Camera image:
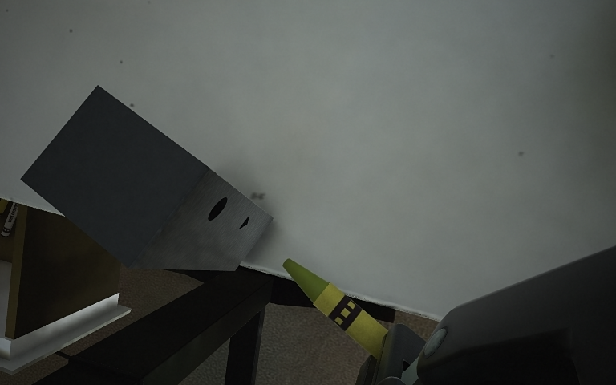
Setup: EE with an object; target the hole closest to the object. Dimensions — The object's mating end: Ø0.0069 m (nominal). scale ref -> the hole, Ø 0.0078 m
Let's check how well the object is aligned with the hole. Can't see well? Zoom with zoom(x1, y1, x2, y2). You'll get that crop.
zoom(180, 120, 410, 350)
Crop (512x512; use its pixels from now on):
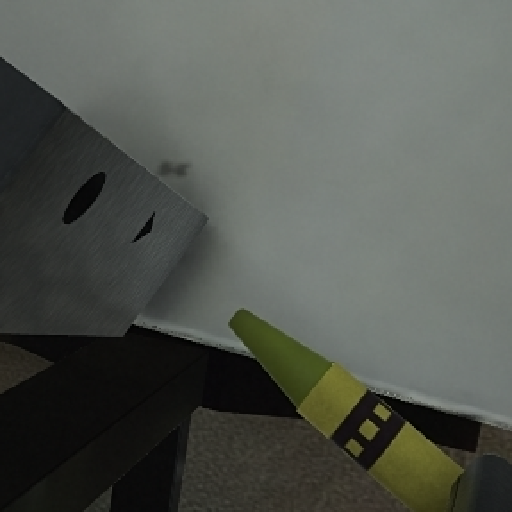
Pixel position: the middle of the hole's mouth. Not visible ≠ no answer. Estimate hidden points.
(84, 198)
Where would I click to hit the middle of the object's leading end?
(234, 315)
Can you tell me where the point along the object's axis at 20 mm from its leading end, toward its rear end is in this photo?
(356, 420)
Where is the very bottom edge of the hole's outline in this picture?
(64, 223)
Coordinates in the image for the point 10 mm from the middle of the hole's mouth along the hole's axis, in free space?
(148, 246)
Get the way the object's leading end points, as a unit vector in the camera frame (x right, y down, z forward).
[-0.76, -0.61, 0.20]
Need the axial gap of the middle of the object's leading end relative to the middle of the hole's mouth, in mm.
22.4
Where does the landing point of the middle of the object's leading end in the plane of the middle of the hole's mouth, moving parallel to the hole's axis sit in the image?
(100, 213)
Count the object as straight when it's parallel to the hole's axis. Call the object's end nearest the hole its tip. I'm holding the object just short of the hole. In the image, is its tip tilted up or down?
Up
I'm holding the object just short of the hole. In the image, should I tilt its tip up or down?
Down
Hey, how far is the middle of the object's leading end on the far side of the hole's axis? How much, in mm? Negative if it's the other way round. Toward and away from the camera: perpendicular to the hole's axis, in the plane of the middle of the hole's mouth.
9.3
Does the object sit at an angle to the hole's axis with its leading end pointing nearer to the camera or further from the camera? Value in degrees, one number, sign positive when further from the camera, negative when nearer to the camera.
1
